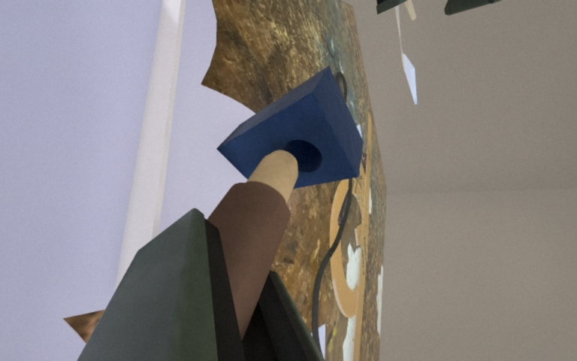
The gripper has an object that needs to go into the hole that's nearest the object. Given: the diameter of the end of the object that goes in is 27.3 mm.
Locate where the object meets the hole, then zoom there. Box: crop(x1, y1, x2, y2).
crop(170, 70, 420, 320)
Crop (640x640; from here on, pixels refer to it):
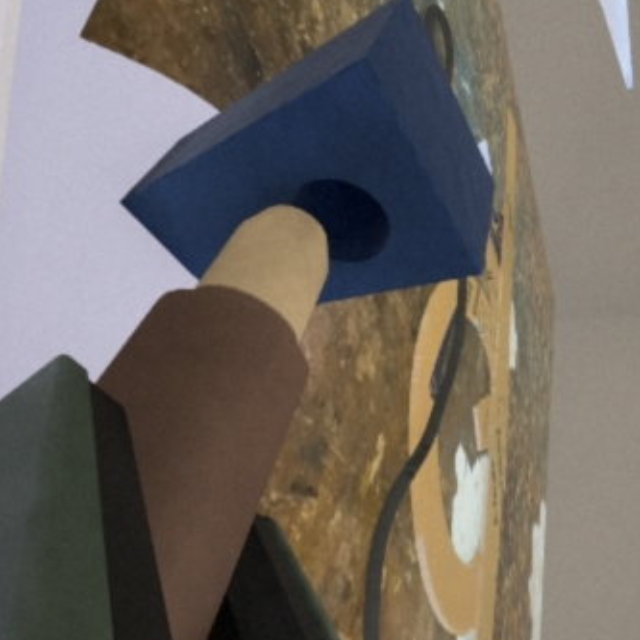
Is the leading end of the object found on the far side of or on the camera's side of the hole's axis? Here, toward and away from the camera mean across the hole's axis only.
camera's side
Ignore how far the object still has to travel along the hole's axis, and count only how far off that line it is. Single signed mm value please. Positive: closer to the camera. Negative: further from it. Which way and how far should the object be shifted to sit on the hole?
-1.2
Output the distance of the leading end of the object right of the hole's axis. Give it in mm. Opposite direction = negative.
-9.0
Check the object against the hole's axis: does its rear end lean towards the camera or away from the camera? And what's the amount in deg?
1 degree away
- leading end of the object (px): [294, 231]
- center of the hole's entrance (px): [337, 224]
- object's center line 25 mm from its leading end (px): [252, 308]
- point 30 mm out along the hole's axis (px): [297, 309]
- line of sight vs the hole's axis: 45 degrees
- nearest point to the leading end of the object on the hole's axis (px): [325, 250]
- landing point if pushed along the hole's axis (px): [308, 205]
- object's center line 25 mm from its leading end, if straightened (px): [252, 307]
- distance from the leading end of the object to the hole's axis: 9.1 mm
